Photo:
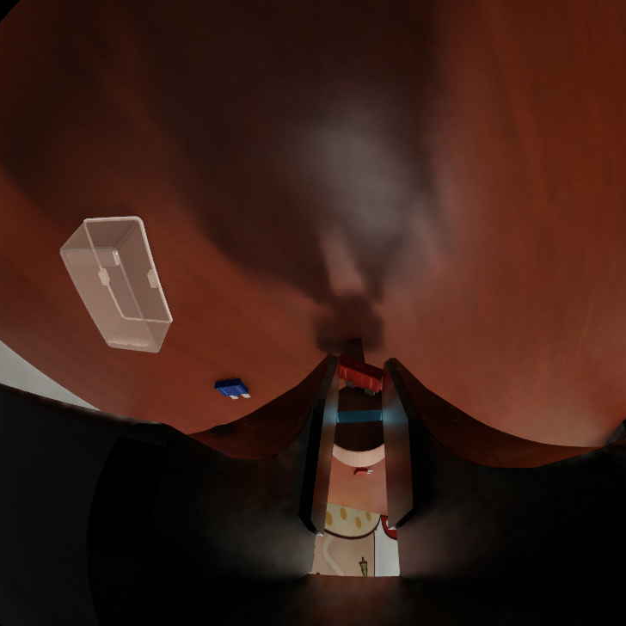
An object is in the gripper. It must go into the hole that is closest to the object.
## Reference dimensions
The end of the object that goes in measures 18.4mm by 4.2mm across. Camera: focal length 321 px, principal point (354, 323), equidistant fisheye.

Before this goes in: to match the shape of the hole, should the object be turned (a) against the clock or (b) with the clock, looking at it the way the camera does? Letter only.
a
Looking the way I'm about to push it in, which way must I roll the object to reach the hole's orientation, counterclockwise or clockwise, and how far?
Counterclockwise, 28°.
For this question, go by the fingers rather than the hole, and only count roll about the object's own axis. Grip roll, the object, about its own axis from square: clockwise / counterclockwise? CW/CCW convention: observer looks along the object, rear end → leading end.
clockwise
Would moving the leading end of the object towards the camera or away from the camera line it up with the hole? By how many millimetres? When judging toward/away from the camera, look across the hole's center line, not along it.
12.9 mm towards
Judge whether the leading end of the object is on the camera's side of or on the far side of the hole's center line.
far side
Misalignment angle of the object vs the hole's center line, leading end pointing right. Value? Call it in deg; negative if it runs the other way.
-1
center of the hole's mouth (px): (359, 416)
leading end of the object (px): (359, 390)
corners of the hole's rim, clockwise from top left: (336, 412), (381, 410), (382, 420), (337, 422)
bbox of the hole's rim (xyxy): [336, 410, 382, 422]
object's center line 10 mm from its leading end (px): (359, 378)
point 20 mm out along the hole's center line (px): (358, 394)
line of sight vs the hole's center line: 25°
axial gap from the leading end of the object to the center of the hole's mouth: 0.3 mm
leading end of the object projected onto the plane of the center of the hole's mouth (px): (359, 390)
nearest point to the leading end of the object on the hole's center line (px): (359, 416)
